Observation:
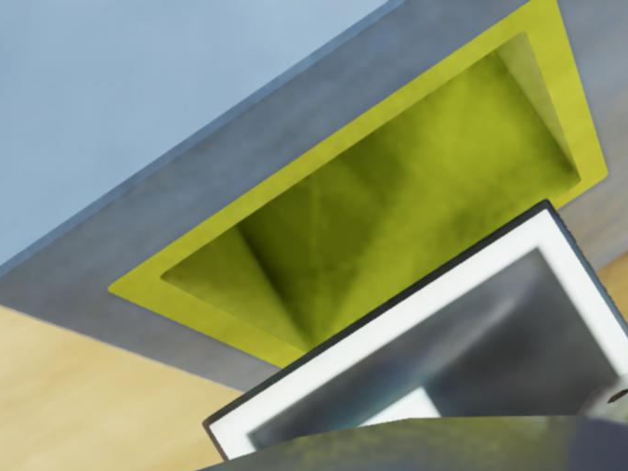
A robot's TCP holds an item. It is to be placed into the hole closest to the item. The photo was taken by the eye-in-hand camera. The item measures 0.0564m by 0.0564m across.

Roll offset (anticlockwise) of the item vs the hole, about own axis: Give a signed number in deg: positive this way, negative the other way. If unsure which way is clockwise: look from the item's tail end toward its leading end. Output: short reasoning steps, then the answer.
Across its leading end, its midline runs from x=269, y=422 to x=565, y=231
Matched to the hole, that would run from x=268, y=422 to x=565, y=231
So it's rolled about 1° anticlockwise
Answer: 1

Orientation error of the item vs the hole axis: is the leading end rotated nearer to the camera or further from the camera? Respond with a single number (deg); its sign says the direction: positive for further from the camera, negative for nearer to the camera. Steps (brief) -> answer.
If it were straight, the item would be seen about 71° from end-on
It's seen about 79° from end-on
Its tail end leans 79 - 71 = 8° further from the camera, so its leading end points nearer to the camera
Answer: -8

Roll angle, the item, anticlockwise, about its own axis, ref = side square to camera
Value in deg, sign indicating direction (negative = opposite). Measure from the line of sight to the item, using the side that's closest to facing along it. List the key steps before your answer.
Across its leading end, its midline runs from x=269, y=422 to x=565, y=231
Square to the camera, that would run from x=262, y=421 to x=565, y=236
So it's rolled about 8° anticlockwise
Answer: 8

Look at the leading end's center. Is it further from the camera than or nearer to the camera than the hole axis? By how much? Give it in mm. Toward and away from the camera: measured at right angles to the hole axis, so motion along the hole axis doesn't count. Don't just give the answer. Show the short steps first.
Leading end at x=415, y=327, hole at x=402, y=221
Gap along the axis ≈ 14.7 mm
Pushed straight in, it lands at x=369, y=253
Its miss has a component of 9.9 px further from the camera
Scale that way ≈ 2.54 px/mm
Offset = 9.9 / 2.54 = 3.9 mm
Answer: further, 3.9 mm

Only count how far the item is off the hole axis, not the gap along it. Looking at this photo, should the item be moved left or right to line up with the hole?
It should be moved right.

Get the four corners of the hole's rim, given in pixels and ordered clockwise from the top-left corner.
x=156, y=277, x=524, y=28, x=582, y=181, x=316, y=357

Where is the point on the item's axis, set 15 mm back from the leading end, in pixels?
x=465, y=407

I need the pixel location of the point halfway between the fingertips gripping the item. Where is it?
x=507, y=467
